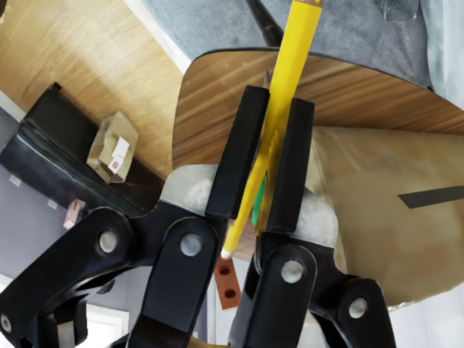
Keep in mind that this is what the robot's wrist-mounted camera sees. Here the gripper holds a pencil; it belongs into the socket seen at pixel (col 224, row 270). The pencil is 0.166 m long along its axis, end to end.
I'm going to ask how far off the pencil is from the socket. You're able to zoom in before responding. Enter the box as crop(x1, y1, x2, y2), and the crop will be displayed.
crop(180, 200, 280, 300)
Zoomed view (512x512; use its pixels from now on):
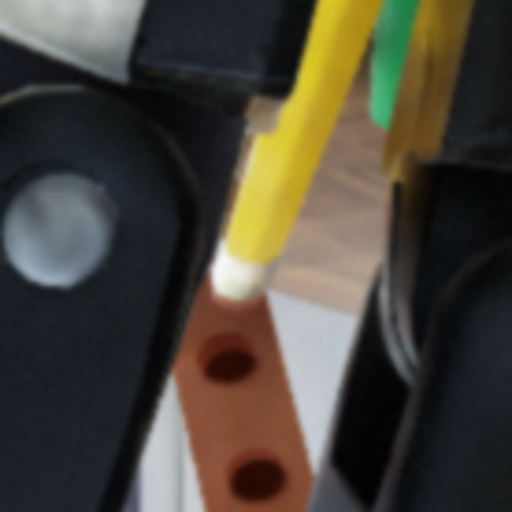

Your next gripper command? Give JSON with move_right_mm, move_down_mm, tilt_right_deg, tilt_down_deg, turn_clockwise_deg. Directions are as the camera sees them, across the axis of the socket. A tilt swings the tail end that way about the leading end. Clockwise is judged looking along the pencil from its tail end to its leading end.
{"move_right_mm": -2.0, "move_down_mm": 6.7, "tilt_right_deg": -11, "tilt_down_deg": 5, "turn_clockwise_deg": 0}
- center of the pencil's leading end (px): (236, 291)
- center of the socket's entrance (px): (226, 358)
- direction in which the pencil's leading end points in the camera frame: [-0.14, 0.64, 0.75]

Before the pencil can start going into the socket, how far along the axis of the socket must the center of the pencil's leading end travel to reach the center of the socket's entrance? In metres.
Unclear from nearly end-on: probably 0.0000 to 0.0150 m. A look from the side would help.
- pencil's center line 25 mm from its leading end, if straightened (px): (220, 234)
